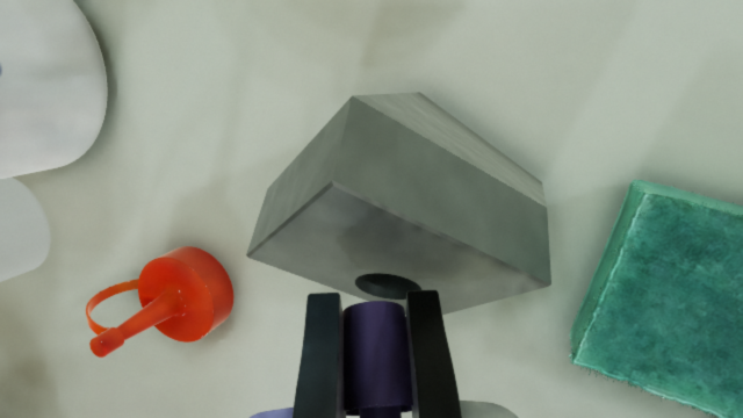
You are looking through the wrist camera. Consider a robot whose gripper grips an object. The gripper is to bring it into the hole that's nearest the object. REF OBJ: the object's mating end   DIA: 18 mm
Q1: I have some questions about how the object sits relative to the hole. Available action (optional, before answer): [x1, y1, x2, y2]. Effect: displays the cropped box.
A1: [170, 108, 480, 418]
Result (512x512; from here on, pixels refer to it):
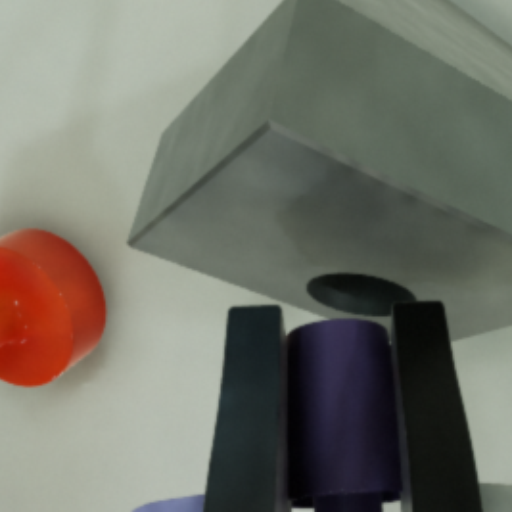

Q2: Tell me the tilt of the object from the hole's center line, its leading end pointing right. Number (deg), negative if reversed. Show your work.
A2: Leading end at (336, 334)
20 mm back along its center line: (346, 477)
If it were straight, that would be at (315, 475)
The difference has a component of 31.0 px right
At about 7.33 px/mm, that's 31.0 / 7.33 = 4.2 mm
Its tail end leans asin(4.2 / 20) = 12° that way, so its leading end points left
Answer: -12

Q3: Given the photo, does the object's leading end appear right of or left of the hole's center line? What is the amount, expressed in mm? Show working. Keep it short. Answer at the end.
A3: Leading end at (336, 334), hole at (361, 296)
Gap along the axis ≈ 10.2 mm
Pushed straight in, it lands at (346, 271)
Its miss has a component of 18.2 px left
Scale that way ≈ 6.15 px/mm
Offset = 18.2 / 6.15 = 3.0 mm
Answer: Left, 3.0 mm

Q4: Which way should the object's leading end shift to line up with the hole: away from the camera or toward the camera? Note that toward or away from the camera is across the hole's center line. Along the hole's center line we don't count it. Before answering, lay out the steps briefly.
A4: Leading end at (336, 334), hole at (361, 296)
Gap along the axis ≈ 10.2 mm
Pushed straight in, it lands at (346, 271)
Its miss has a component of 21.6 px toward the camera
Scale that way ≈ 2.29 px/mm
Offset = 21.6 / 2.29 = 9.4 mm
Answer: Away

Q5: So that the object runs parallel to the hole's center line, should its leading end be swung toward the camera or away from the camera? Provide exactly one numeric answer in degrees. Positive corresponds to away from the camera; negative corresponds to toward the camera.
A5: 0

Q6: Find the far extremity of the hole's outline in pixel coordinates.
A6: (357, 314)

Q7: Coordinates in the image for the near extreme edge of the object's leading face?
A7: (338, 317)

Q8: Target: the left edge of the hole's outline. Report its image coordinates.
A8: (306, 287)

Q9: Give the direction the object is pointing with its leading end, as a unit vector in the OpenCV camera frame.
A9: [-0.06, -0.86, 0.50]

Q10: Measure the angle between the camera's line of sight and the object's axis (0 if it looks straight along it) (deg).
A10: 73°
